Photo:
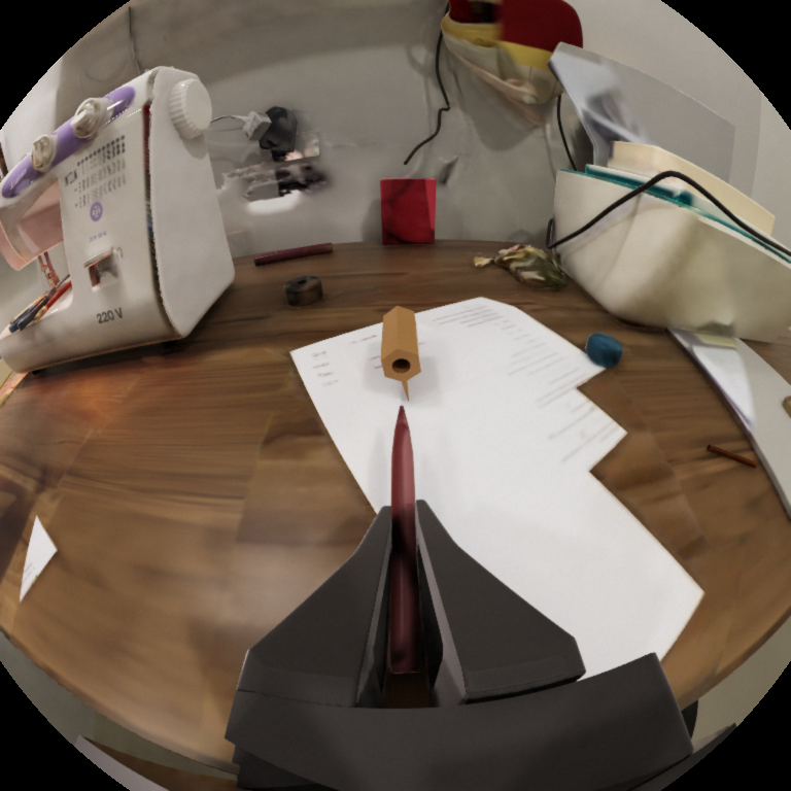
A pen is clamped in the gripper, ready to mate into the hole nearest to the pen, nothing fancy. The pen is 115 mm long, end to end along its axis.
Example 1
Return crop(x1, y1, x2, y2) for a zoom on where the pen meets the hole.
crop(350, 320, 490, 460)
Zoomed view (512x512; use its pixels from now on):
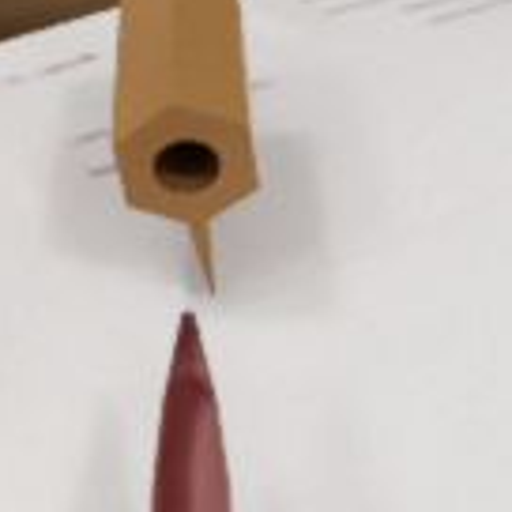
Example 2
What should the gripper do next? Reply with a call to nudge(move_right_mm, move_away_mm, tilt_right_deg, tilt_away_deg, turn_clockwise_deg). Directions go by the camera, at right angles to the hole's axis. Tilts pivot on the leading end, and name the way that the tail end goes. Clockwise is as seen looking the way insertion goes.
nudge(0.2, 0.3, 0, 0, 0)
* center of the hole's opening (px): [186, 167]
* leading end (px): [187, 313]
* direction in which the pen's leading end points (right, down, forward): [0.00, -0.67, 0.74]
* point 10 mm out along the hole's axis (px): [187, 208]
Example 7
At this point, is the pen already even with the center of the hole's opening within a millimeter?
no
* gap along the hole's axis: 32.8 mm
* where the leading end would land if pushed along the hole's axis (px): [184, 165]
